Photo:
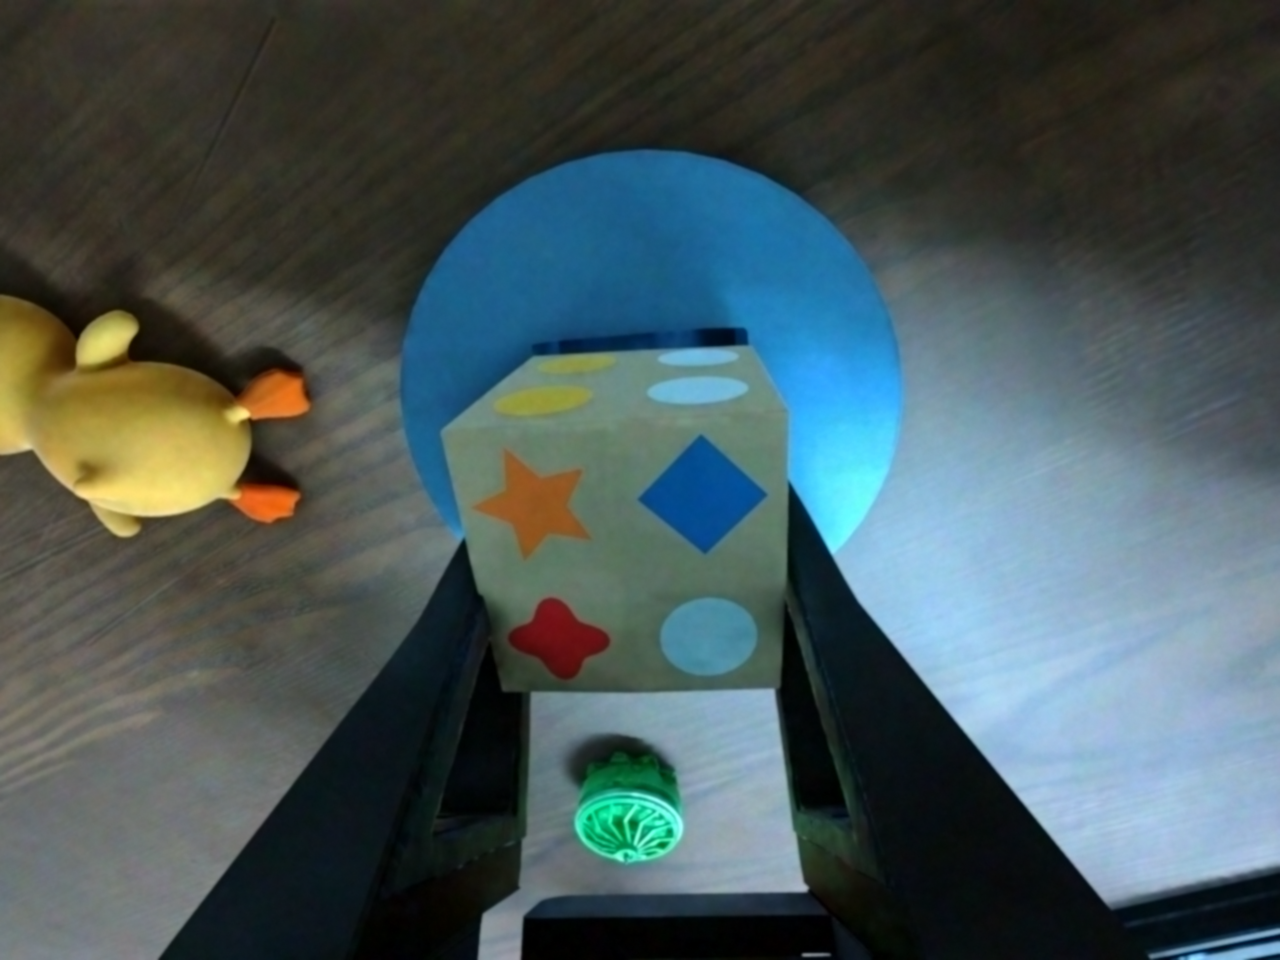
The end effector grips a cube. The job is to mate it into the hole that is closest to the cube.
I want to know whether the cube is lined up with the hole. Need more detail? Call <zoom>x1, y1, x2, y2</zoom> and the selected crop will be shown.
<zoom>400, 260, 910, 770</zoom>
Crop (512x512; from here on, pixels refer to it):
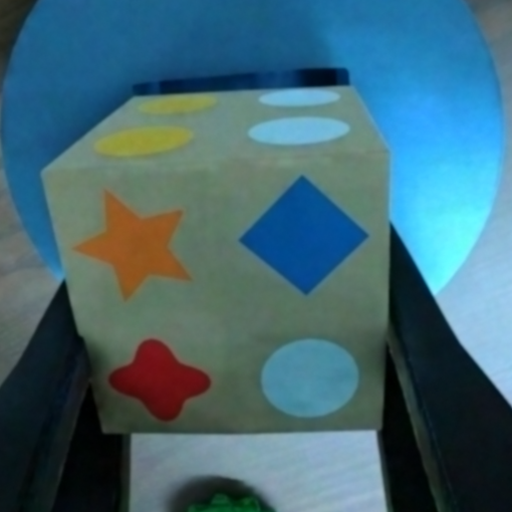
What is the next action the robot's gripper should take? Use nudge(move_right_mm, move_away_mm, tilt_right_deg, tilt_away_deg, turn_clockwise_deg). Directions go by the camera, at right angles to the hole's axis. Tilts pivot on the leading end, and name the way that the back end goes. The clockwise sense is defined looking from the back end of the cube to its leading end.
nudge(-0.4, -0.9, 1, 2, -1)
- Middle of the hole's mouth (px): [247, 177]
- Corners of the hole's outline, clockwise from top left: [129, 80], [351, 65], [349, 261], [161, 269]
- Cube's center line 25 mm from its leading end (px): [239, 241]
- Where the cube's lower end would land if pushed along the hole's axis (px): [248, 181]
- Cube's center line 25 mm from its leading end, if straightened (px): [242, 246]
